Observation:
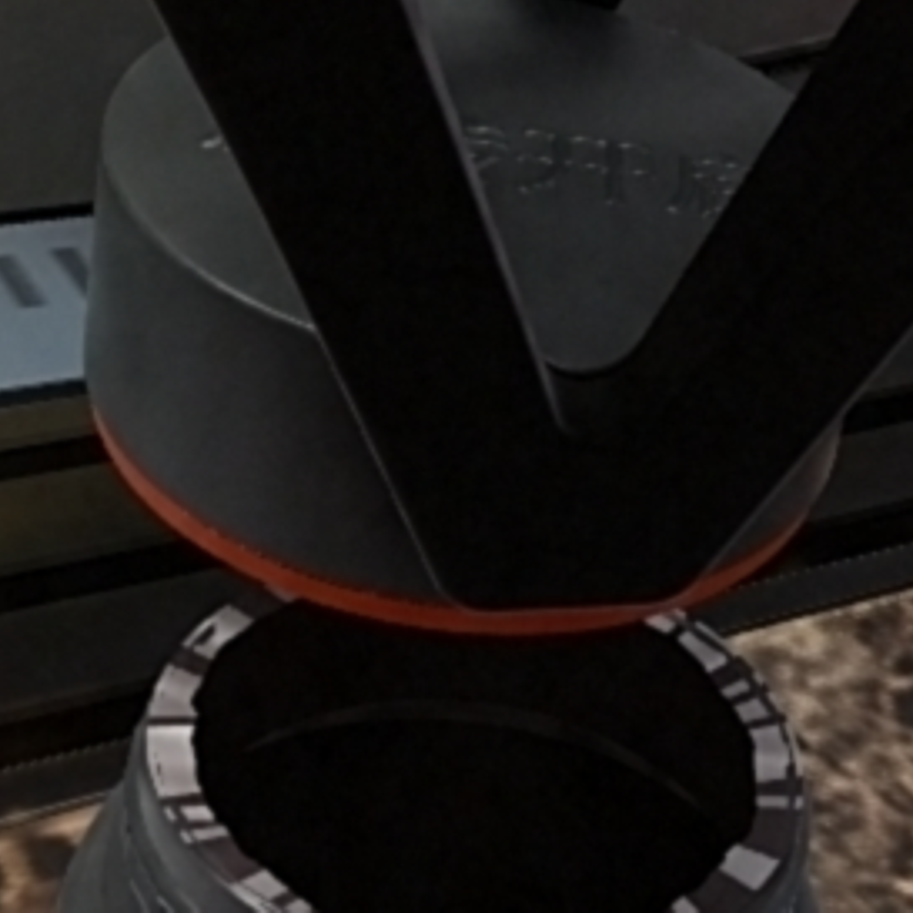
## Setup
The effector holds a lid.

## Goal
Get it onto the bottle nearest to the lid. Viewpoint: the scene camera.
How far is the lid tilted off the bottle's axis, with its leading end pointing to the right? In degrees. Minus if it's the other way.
-1.0
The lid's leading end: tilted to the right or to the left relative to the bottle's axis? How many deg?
1.0° left
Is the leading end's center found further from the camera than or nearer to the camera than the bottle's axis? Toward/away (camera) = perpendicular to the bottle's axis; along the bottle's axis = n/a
further
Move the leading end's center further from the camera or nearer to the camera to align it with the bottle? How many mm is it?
15 mm nearer
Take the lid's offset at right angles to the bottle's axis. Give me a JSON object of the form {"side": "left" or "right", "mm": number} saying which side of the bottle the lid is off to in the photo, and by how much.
{"side": "left", "mm": 4}
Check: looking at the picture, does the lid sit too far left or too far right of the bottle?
Too far left
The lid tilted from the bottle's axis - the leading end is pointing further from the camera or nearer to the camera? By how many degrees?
4.7° further
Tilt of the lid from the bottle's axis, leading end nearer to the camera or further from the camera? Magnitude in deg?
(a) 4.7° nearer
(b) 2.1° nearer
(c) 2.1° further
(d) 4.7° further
d
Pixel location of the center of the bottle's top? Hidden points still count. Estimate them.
(483, 735)
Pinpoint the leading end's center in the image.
(466, 393)
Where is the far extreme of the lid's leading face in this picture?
(498, 212)
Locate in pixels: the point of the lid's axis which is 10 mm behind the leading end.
(486, 271)
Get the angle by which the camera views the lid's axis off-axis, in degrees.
55.0
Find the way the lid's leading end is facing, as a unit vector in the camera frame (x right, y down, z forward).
[-0.20, 0.85, 0.48]
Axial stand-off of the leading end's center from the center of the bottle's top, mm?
17 mm
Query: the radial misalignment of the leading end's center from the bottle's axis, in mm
15
